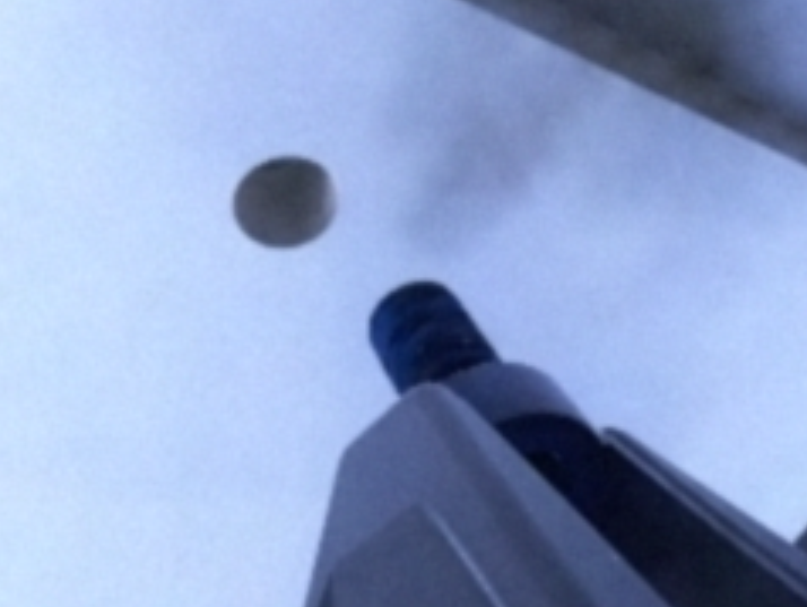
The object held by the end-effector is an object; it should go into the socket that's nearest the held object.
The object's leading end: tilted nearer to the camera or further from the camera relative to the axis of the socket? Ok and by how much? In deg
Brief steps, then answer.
Leading end at (414, 322)
10 mm back along its center line: (447, 375)
If it were straight, that would be at (438, 398)
The difference has a component of 17.3 px nearer to the camera
At about 9.73 px/mm, that's 17.3 / 9.73 = 1.8 mm
Its tail end leans asin(1.8 / 10) = 10° that way, so its leading end points further from the camera
So: 10° further
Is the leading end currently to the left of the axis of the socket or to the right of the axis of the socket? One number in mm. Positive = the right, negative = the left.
7.7
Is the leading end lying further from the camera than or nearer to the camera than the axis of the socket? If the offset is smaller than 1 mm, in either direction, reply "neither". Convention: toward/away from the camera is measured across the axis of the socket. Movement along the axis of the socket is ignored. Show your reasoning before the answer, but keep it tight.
Leading end at (414, 322), socket at (286, 203)
Gap along the axis ≈ 9.9 mm
Pushed straight in, it lands at (393, 256)
Its miss has a component of 78.3 px further from the camera
Scale that way ≈ 9.53 px/mm
Offset = 78.3 / 9.53 = 8.2 mm
So: Further
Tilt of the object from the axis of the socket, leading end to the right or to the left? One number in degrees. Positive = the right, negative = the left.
-6
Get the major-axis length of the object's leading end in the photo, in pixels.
98
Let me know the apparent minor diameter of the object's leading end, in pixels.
84
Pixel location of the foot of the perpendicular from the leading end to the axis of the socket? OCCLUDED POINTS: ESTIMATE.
(300, 268)
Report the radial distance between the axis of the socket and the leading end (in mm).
11.3
